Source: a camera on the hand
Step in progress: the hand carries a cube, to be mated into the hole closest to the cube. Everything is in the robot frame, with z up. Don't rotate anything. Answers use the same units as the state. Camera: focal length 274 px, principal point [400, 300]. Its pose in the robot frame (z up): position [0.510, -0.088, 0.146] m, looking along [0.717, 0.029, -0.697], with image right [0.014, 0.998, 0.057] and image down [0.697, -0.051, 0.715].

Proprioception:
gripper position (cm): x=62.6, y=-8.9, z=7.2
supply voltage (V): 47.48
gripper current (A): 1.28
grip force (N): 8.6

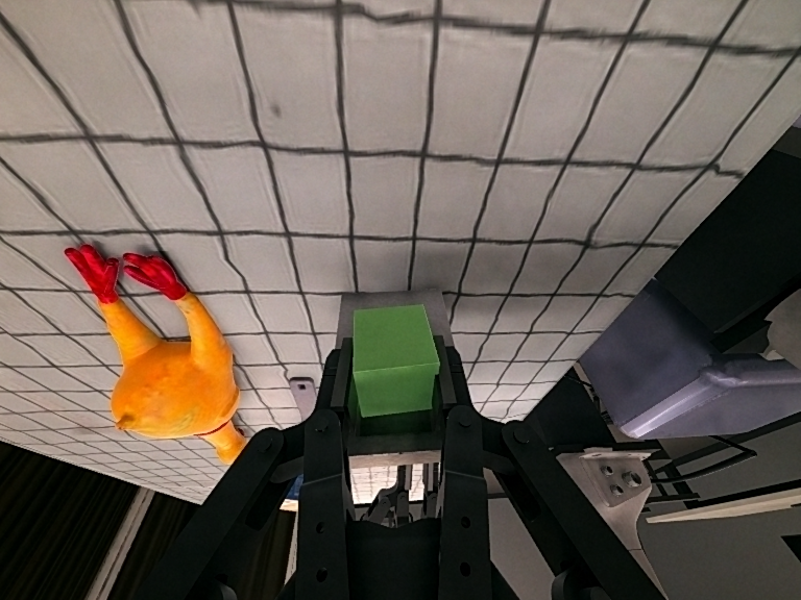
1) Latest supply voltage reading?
47.48 V

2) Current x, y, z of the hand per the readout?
x=62.6, y=-8.9, z=7.2

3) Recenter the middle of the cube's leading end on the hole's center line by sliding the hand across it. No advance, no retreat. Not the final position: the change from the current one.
x=0.0, y=-0.1, z=0.4
